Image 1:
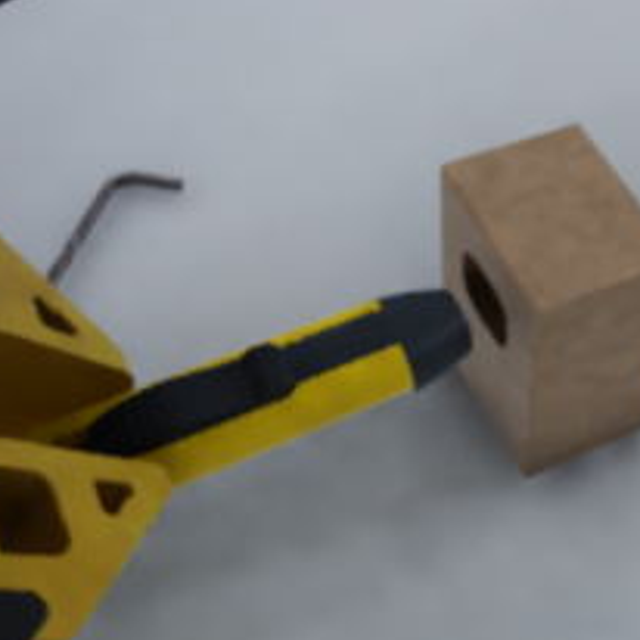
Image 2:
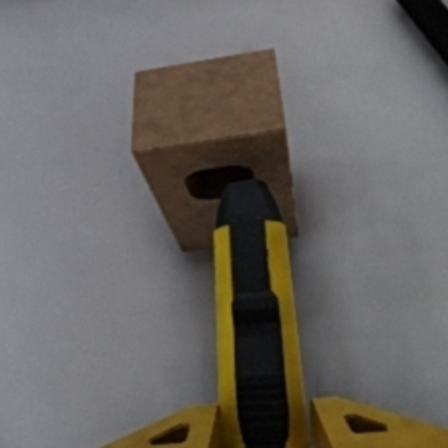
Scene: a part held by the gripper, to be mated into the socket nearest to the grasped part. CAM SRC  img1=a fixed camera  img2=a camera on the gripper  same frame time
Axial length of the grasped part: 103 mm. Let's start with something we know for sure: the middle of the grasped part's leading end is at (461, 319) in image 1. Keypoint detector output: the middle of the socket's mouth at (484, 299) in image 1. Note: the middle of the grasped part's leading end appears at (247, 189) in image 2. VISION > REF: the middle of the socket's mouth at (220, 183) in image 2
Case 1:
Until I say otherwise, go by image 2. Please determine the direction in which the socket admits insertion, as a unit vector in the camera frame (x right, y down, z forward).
[-0.06, -0.85, 0.52]

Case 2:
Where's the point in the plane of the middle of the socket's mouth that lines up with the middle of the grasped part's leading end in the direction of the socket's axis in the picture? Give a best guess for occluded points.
(244, 163)

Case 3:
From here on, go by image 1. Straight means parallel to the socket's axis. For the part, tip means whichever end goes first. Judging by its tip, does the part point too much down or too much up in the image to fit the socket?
up

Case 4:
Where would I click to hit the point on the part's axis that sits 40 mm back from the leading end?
(187, 428)

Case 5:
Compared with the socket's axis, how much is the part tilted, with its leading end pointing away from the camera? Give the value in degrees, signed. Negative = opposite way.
-5

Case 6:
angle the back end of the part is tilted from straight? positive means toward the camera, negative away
-5°

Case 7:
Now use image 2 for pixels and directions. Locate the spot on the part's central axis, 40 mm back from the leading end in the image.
(261, 384)

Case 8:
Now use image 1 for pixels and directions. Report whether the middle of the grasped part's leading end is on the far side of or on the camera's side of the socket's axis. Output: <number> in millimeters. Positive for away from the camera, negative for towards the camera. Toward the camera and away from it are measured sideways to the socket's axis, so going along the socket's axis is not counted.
-8.4

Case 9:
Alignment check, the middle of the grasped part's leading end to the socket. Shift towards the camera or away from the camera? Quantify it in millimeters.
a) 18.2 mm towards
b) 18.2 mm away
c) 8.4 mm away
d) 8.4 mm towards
c

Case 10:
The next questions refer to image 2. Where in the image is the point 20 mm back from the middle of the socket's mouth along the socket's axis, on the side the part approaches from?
(225, 261)

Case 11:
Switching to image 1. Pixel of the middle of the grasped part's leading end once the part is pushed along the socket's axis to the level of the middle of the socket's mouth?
(503, 304)

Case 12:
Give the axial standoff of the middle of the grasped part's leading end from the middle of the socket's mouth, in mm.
6.7 mm

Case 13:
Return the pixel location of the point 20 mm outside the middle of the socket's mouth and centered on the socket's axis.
(360, 343)

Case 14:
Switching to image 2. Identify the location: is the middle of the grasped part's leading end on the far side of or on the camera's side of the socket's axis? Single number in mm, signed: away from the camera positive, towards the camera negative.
-6.5
